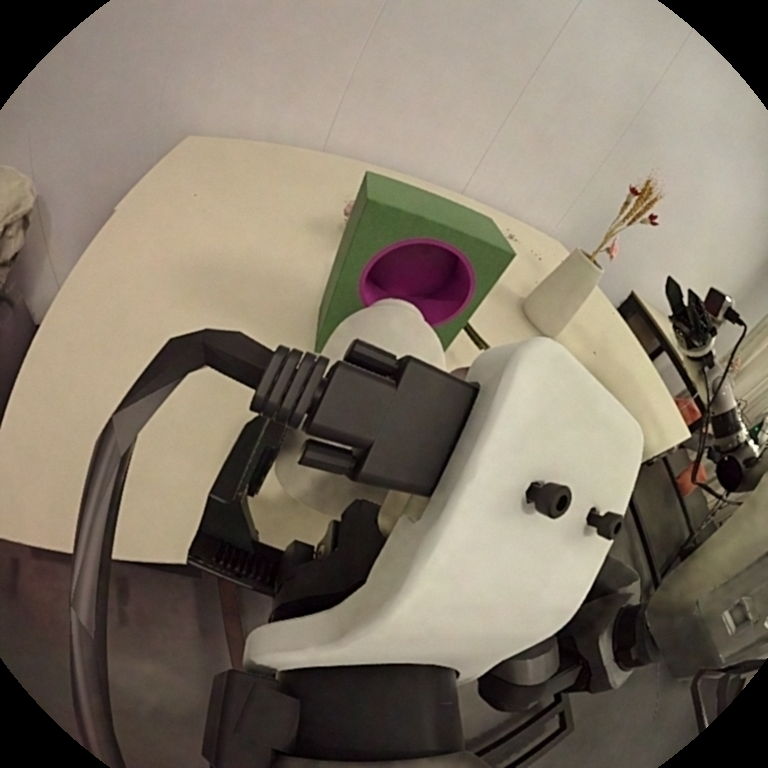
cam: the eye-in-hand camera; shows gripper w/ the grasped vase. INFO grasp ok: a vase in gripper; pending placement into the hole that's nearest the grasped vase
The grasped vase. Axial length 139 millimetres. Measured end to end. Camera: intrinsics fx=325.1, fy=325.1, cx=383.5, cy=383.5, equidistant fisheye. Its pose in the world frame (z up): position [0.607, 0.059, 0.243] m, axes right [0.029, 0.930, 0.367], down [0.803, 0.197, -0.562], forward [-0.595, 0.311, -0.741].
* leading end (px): [393, 324]
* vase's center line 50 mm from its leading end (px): [383, 369]
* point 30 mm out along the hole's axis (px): [424, 317]
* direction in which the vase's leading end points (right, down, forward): [0.16, -0.70, 0.69]
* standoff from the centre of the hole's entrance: 9.1 mm
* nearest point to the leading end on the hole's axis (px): [420, 297]
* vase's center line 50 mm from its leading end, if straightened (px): [399, 378]
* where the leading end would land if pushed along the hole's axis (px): [392, 316]
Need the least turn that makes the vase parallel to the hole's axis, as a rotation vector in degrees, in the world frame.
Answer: [0, 4, 15]
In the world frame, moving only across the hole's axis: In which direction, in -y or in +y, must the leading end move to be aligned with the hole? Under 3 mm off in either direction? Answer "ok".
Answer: +y
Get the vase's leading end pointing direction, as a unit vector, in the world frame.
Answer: [-0.97, 0.22, -0.06]
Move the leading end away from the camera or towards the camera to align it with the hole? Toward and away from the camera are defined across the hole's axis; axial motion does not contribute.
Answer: towards
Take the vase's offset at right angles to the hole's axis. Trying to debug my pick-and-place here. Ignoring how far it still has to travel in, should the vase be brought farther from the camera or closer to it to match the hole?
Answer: Closer
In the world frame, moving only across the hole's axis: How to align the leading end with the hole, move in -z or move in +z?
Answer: +z
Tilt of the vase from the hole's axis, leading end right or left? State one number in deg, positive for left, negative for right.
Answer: -11
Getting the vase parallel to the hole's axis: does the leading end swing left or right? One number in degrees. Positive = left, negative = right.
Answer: 11
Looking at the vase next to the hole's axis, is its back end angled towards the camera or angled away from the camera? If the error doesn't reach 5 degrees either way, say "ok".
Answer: towards
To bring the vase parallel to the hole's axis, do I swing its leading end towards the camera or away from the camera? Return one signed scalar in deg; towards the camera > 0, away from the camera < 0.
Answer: 11
